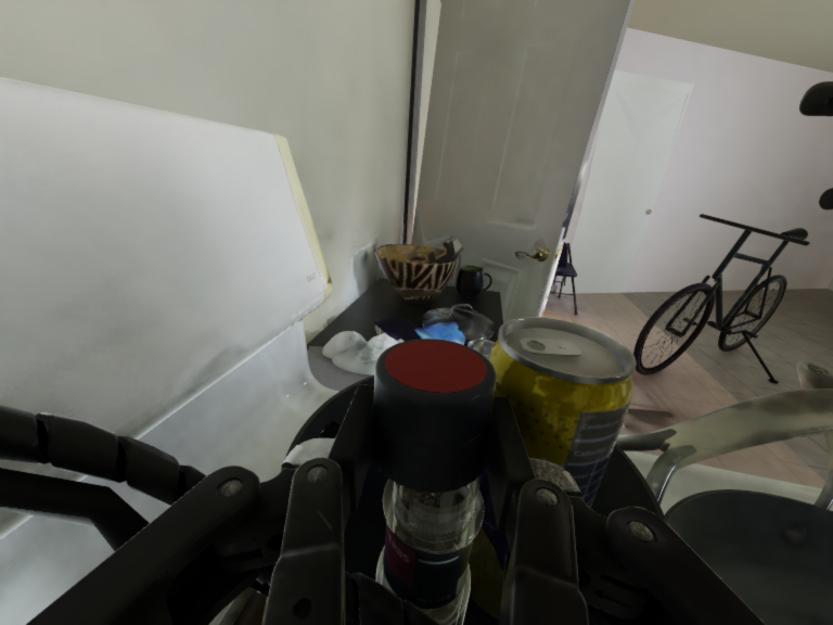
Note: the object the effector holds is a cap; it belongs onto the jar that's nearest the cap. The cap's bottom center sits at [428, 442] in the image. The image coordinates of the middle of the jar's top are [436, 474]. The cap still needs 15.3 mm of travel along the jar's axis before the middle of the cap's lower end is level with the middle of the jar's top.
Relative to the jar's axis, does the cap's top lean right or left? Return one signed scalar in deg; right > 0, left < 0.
-1
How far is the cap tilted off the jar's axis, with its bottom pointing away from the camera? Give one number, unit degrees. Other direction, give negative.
-1
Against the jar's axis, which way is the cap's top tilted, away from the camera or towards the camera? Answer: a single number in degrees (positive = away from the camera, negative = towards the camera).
+1
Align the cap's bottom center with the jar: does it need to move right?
yes
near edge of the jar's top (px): [432, 513]
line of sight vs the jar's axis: 42°
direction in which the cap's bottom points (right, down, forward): [-0.06, 0.93, 0.36]
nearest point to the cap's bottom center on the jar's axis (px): [440, 444]
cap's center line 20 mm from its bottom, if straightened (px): [433, 398]
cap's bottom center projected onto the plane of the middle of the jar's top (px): [425, 472]
